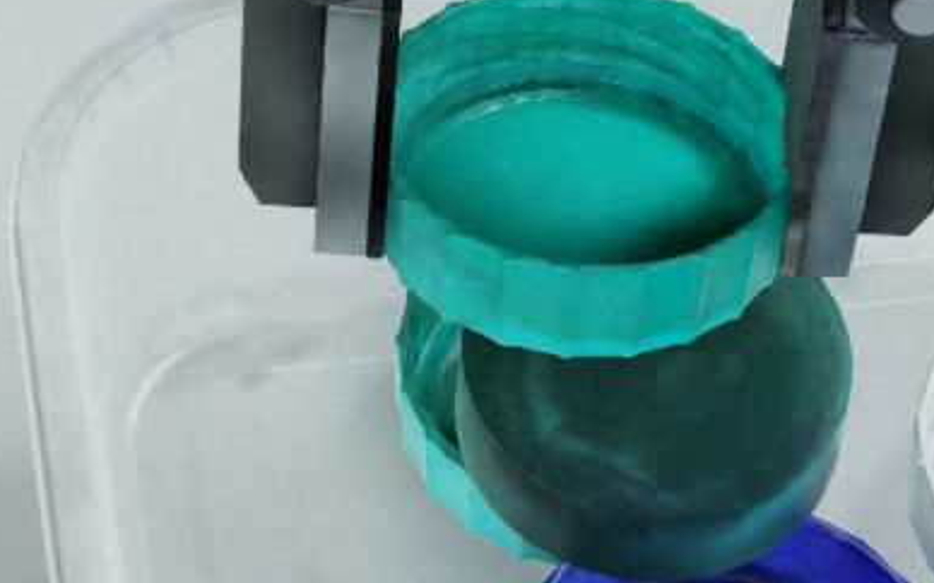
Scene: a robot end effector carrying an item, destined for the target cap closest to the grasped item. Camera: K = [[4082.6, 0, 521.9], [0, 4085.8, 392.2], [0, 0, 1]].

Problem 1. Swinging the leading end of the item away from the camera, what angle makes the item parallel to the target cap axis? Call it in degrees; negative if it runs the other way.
+11

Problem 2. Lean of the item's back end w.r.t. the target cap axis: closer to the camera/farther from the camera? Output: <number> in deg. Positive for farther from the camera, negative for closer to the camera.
+11

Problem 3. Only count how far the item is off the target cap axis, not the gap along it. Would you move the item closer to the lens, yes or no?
Yes

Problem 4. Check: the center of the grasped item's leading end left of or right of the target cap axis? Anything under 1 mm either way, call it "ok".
left

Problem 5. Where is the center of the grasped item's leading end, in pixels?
(576, 216)

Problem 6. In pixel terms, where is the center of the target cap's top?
(657, 352)

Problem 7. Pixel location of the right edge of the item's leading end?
(789, 242)

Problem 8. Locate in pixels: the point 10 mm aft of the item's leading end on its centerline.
(585, 136)

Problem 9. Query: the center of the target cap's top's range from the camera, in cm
39.0 cm

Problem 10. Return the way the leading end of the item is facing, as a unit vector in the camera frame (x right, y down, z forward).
[-0.07, 0.70, 0.71]

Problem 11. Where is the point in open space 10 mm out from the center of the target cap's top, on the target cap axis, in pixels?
(666, 291)

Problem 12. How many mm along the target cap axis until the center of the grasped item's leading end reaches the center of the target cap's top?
13 mm

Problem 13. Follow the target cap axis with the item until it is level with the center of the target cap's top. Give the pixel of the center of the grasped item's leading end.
(567, 299)
